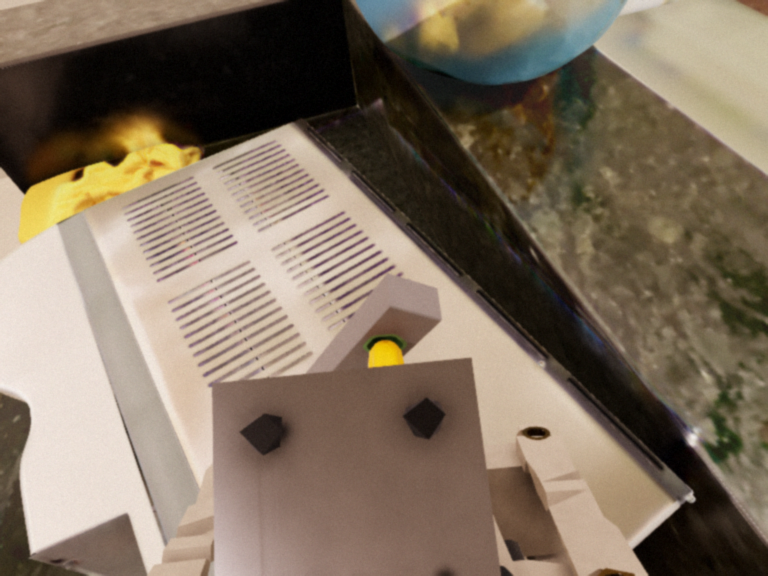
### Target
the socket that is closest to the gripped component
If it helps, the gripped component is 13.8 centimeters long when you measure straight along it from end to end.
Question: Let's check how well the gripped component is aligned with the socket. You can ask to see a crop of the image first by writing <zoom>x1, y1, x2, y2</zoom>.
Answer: <zoom>320, 290, 420, 390</zoom>
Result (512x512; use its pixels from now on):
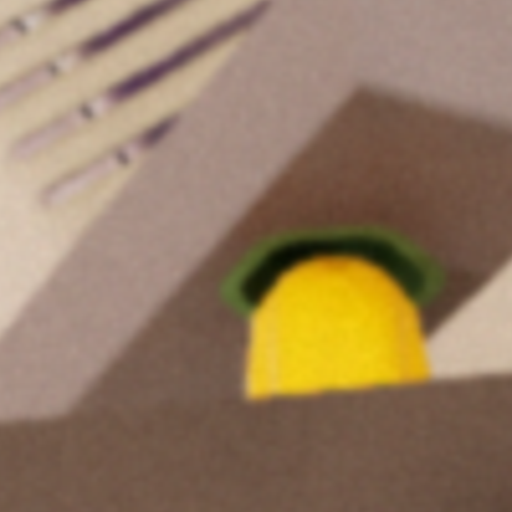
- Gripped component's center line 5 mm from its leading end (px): (336, 341)

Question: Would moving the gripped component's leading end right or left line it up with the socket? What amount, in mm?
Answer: 0.0 mm
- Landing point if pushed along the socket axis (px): (330, 259)
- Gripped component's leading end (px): (332, 287)
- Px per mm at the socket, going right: 12.7
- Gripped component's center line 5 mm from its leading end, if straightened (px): (336, 343)
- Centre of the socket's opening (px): (332, 284)
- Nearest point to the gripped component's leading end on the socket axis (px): (334, 312)

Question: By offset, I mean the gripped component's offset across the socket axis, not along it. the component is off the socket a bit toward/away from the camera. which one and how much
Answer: toward, 3.8 mm
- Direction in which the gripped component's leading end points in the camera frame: [-0.05, -0.74, 0.67]
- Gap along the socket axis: 2.5 mm
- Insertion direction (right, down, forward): [-0.05, -0.79, 0.61]
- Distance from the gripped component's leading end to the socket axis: 3.8 mm
